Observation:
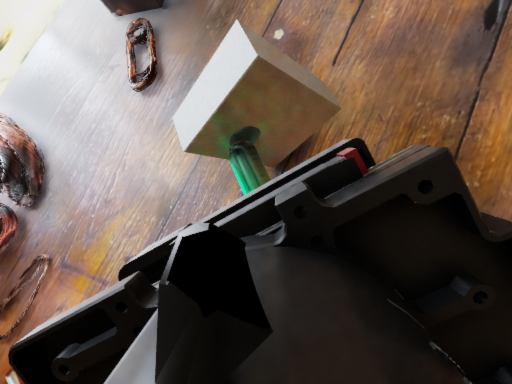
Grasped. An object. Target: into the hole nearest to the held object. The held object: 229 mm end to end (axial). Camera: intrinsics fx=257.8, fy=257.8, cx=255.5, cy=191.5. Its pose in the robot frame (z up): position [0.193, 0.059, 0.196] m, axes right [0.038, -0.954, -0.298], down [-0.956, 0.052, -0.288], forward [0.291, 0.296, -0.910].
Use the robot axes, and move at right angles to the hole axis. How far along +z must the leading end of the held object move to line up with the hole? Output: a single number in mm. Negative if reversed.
+1.1
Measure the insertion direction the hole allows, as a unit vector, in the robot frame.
[0.91, 0.42, 0.00]
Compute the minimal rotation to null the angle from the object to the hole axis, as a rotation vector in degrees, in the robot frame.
[-1, 2, -1]
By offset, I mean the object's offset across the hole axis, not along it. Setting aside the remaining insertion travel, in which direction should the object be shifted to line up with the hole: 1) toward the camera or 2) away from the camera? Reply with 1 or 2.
1
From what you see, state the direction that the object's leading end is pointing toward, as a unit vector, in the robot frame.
[0.90, 0.43, 0.03]
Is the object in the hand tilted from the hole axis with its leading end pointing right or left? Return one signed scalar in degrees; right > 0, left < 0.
-1
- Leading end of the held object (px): x=238, y=144
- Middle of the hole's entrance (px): x=245, y=138
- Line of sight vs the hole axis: 55°
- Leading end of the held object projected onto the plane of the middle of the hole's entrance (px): x=237, y=143
